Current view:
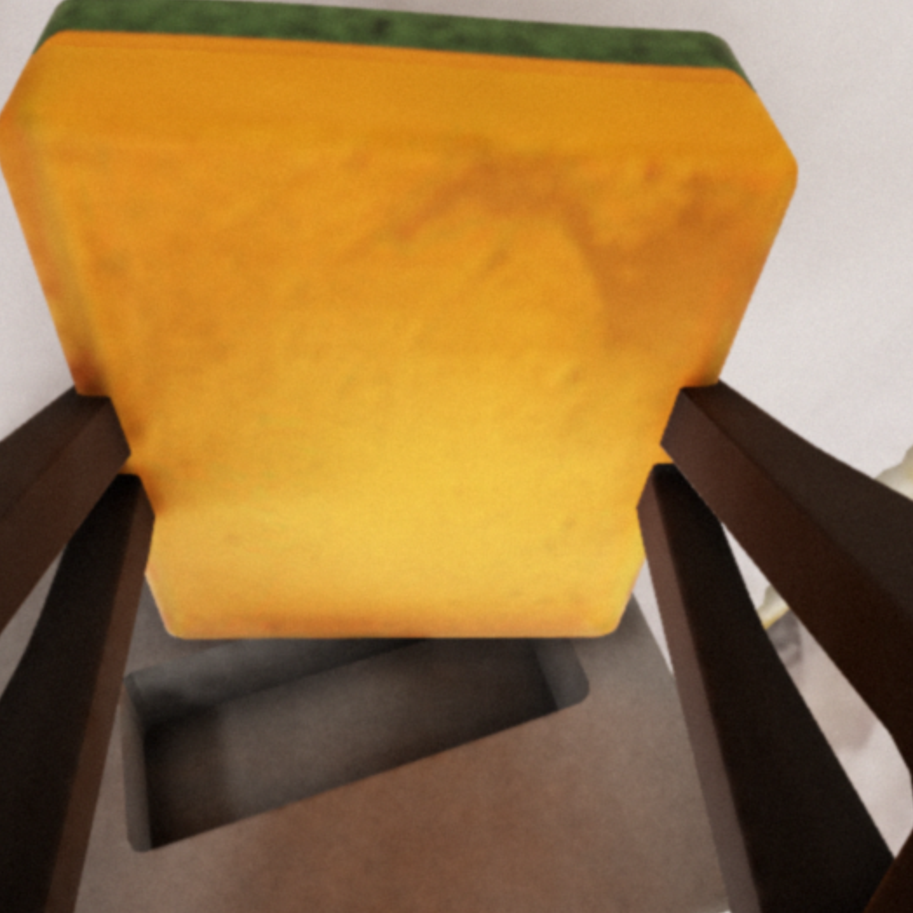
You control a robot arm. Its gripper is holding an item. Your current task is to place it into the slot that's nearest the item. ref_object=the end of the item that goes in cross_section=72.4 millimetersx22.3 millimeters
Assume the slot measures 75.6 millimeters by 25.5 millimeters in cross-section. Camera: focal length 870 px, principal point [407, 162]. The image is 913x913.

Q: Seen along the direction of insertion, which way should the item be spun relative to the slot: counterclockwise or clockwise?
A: It should be spun counterclockwise.
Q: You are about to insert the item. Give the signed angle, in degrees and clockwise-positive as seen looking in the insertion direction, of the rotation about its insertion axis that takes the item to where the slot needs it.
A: -15.5°
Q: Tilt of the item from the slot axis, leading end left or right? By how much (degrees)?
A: Left, 0.4°
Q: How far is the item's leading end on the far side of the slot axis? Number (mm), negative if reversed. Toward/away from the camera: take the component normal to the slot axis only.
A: +13.0
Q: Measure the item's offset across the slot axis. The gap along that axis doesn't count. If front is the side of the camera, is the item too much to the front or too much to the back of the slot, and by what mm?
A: Too much to the back, 13.0 mm.
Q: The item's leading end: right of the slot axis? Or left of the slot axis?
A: Right
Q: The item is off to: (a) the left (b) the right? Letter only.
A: b
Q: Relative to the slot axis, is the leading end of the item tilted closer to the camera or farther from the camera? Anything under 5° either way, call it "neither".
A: neither
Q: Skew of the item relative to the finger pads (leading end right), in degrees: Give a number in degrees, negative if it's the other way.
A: -1.3
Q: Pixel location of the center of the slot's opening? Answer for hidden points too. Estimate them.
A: [356, 687]
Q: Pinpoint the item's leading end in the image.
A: [392, 574]
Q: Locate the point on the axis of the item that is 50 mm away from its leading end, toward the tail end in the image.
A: [401, 403]
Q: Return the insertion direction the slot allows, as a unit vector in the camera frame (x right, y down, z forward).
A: [-0.03, 0.77, 0.64]
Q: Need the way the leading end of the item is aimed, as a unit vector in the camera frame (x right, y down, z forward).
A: [-0.03, 0.76, 0.65]
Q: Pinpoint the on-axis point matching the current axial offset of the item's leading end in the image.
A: [355, 657]
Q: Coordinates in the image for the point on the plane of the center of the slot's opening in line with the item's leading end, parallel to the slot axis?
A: [391, 606]
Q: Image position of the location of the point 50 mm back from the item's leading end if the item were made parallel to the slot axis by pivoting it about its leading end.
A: [398, 398]
